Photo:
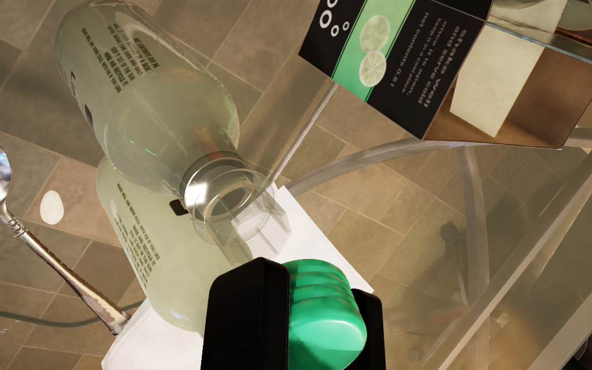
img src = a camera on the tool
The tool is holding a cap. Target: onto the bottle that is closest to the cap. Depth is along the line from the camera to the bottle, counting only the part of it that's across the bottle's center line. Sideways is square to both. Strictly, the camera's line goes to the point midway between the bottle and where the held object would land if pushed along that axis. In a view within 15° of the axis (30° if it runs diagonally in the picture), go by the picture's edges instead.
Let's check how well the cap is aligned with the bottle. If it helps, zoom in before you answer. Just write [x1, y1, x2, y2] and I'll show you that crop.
[180, 150, 390, 360]
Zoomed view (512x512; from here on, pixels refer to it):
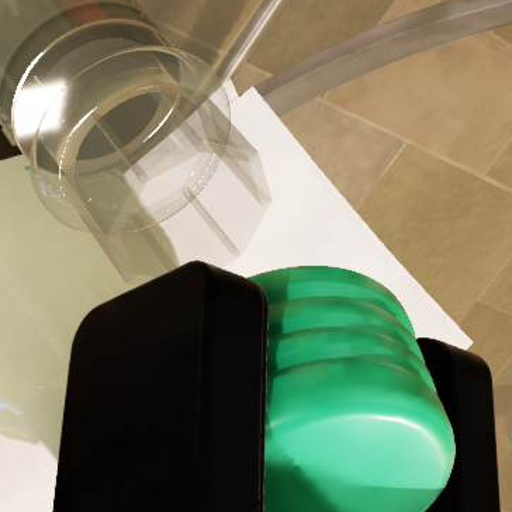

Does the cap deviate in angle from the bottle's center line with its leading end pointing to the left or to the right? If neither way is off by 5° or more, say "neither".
right

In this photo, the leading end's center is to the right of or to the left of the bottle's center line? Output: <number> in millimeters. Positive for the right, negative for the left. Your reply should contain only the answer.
-1.4

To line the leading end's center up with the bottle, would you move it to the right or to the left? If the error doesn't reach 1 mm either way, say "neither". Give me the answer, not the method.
right

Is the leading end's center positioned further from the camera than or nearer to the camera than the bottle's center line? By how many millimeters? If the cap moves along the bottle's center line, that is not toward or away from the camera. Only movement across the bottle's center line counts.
nearer, 1.0 mm

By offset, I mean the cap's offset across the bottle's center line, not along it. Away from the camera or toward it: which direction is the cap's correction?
Away from the camera.

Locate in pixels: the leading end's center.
(280, 352)

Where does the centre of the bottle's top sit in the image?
(192, 218)

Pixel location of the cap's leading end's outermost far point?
(329, 417)

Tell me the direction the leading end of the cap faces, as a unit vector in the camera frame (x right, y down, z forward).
[-0.23, -0.62, 0.75]

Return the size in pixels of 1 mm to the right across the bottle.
9.0

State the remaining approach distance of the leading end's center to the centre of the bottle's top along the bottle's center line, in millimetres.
22.8 mm

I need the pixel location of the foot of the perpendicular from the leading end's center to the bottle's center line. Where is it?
(295, 348)

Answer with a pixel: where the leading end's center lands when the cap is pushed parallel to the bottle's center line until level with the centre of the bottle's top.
(178, 221)

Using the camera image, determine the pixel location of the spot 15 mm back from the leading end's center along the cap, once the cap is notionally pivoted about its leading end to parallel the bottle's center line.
(362, 457)
